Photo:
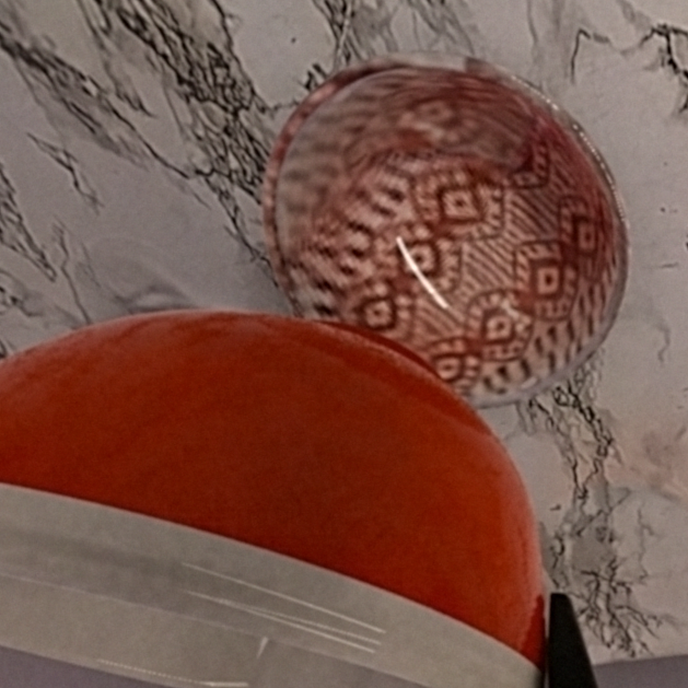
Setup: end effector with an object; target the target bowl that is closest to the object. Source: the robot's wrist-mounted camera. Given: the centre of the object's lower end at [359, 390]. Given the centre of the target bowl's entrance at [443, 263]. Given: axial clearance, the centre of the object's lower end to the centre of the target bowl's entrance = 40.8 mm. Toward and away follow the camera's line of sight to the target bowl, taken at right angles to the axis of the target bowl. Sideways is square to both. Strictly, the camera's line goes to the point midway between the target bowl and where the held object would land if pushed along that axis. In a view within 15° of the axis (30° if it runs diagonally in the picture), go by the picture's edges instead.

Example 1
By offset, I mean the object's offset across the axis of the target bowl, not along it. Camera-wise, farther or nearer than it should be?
Farther
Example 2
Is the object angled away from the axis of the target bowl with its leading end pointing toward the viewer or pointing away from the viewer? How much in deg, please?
toward, 14°
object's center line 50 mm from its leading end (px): [244, 603]
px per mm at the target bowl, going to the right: 3.2
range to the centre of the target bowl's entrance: 15.2 cm
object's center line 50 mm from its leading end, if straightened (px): [226, 567]
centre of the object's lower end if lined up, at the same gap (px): [394, 322]
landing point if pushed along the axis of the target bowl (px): [413, 320]
